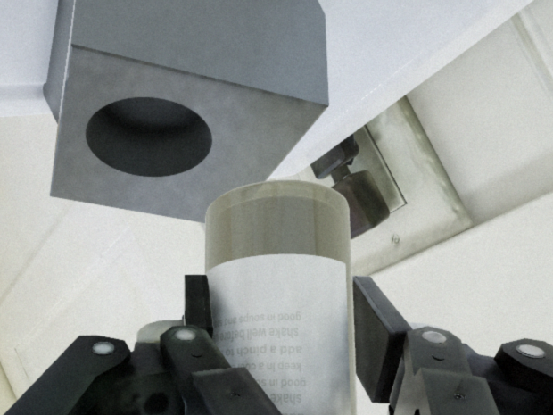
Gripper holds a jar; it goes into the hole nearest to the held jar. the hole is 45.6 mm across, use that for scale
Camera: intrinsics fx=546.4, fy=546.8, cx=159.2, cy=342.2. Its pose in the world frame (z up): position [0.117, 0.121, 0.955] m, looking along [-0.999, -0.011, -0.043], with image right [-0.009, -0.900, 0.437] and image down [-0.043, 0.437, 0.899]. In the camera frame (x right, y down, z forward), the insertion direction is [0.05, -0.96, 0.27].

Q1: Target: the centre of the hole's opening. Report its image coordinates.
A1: (148, 141)

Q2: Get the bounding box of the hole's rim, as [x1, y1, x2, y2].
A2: [85, 97, 211, 176]

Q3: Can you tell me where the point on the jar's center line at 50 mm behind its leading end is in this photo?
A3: (277, 369)

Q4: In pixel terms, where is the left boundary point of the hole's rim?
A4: (86, 141)

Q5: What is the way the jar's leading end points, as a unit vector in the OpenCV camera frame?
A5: [0.02, -0.98, 0.17]

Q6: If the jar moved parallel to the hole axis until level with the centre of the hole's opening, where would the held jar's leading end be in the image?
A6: (274, 110)

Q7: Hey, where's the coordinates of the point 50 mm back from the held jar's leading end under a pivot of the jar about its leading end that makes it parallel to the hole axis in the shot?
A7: (276, 366)

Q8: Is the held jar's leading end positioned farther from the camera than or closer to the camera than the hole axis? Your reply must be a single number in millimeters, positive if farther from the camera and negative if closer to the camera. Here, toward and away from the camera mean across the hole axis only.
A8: -16.2

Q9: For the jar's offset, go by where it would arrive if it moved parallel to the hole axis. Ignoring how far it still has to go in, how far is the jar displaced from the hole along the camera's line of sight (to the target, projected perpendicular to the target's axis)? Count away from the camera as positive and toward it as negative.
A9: -16.2 mm

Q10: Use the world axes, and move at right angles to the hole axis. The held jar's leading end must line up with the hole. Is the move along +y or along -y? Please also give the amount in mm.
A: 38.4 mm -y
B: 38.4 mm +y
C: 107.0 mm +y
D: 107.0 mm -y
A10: B

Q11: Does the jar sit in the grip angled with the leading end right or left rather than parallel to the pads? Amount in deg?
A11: right, 1°

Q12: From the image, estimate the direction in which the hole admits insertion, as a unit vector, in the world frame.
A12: [-0.23, -0.47, -0.86]

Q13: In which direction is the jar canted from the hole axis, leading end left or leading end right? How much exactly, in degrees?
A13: left, 1°

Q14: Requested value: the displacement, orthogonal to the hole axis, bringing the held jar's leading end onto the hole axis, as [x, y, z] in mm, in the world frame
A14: [-18.6, 38.4, -16.0]

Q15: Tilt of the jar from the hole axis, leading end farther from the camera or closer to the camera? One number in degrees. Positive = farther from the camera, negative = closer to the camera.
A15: -6

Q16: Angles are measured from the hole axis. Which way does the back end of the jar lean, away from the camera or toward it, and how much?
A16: Away from the camera, 6 degrees.
